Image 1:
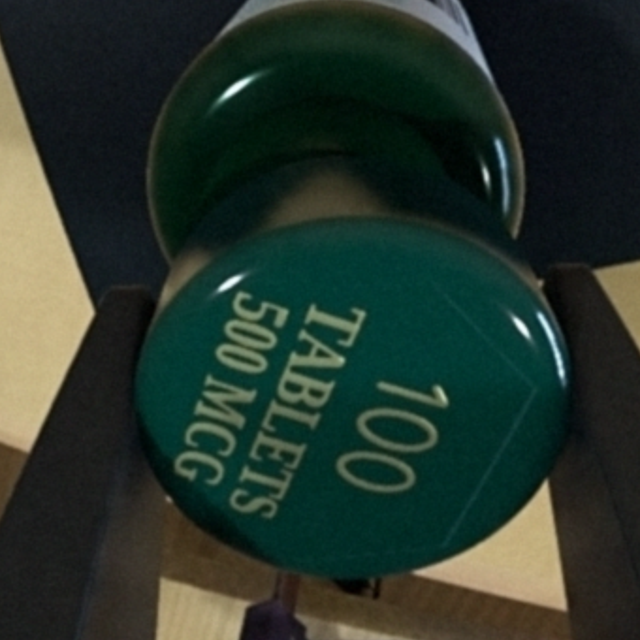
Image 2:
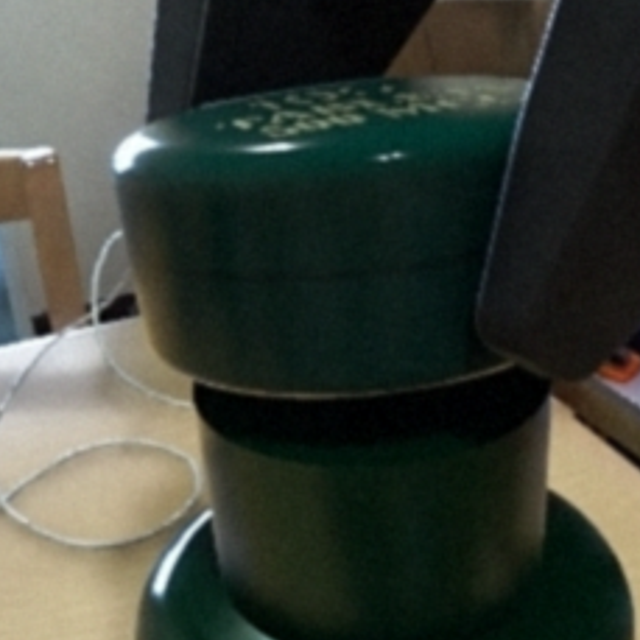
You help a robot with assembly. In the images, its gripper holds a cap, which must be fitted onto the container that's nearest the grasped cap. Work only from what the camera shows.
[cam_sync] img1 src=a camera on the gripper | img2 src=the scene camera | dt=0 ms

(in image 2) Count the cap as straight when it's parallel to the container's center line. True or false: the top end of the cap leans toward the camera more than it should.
False

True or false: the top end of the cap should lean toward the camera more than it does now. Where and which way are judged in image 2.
True

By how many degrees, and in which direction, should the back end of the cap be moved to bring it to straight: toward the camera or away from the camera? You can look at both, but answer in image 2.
3°, toward the camera

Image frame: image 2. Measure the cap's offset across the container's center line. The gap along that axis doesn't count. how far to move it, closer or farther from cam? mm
closer, 4.8 mm

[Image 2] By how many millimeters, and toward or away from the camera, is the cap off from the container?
4.8 mm away from the camera.

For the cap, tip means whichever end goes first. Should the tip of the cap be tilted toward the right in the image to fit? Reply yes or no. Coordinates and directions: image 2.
no

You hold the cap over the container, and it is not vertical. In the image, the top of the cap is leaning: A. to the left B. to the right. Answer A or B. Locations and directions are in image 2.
A

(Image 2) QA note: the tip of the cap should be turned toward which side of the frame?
Left
